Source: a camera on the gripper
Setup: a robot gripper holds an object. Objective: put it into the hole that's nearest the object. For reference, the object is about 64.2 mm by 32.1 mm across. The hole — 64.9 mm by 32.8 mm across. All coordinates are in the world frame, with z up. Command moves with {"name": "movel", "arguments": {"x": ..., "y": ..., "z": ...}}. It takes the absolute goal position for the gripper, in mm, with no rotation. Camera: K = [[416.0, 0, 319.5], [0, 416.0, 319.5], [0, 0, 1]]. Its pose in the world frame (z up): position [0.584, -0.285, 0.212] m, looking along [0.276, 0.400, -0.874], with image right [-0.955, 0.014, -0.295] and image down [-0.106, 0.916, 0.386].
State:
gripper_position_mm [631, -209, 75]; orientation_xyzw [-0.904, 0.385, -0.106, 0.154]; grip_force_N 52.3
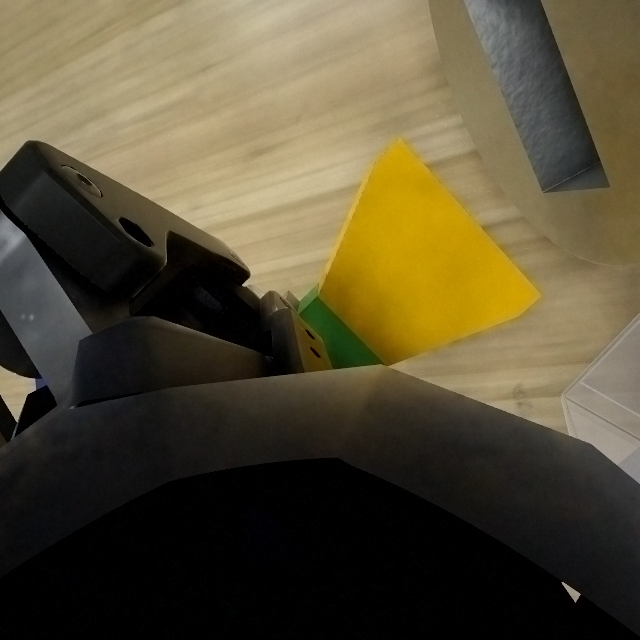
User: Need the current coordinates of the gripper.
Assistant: [631, -209, 75]
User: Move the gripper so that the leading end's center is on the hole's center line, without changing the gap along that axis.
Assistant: {"name": "movel", "arguments": {"x": 639, "y": -237, "z": 97}}
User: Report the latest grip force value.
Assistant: 52.3 N
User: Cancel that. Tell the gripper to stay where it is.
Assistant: {"name": "movel", "arguments": {"x": 631, "y": -209, "z": 75}}
